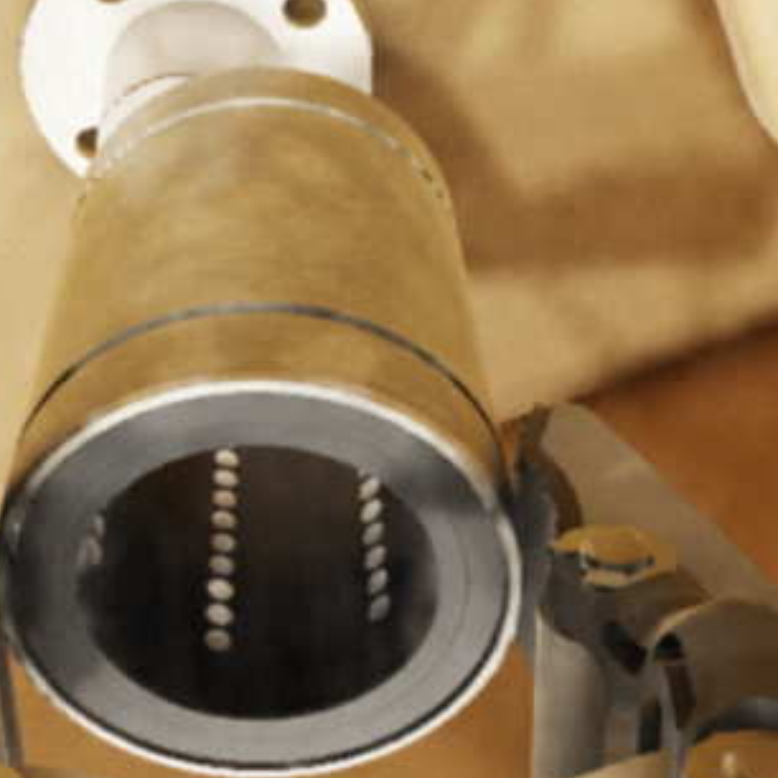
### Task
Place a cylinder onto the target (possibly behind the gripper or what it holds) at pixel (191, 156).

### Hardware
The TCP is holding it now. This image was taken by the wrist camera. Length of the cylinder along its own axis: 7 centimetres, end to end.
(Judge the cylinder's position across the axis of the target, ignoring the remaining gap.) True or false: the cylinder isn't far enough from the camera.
True
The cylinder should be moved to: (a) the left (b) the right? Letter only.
a
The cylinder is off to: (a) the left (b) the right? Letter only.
b
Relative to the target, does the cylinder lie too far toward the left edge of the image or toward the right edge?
It lies too far toward the right edge.
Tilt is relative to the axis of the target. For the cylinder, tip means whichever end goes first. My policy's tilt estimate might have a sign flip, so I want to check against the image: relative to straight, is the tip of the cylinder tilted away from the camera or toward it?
The tip is tilted away from the camera.
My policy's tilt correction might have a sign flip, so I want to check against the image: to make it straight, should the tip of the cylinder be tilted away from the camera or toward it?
The tip should be tilted toward the camera.
